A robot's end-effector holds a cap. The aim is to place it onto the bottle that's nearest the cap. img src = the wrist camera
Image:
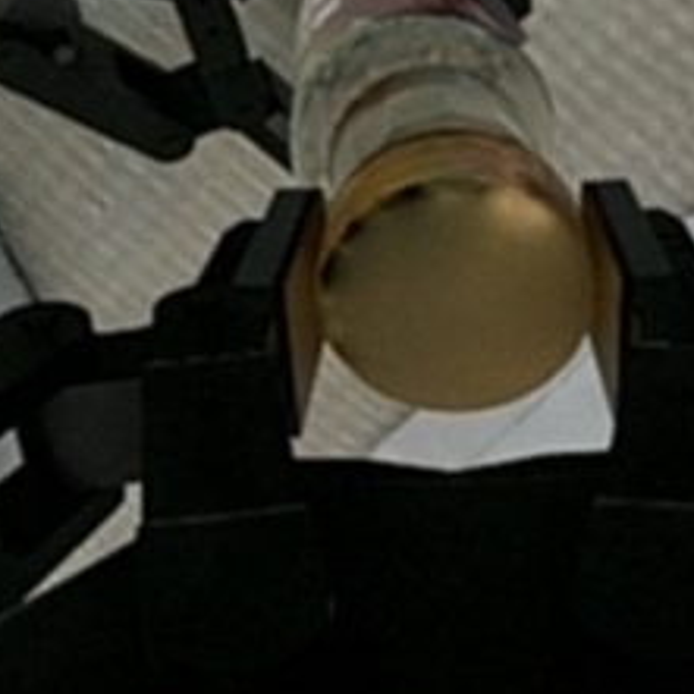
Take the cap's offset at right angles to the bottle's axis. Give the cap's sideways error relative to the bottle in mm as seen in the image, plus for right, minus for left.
-1.1 mm
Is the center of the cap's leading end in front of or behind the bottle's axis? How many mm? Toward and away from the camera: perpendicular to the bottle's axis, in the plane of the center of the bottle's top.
Behind, 2.1 mm
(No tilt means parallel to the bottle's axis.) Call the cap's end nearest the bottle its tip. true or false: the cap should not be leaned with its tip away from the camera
false
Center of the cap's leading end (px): (454, 245)
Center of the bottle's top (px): (449, 213)
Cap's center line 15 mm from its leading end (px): (454, 295)
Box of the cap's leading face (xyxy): [326, 127, 582, 350]
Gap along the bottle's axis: 8.1 mm
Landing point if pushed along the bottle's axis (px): (447, 226)
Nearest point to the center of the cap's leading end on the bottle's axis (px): (456, 232)
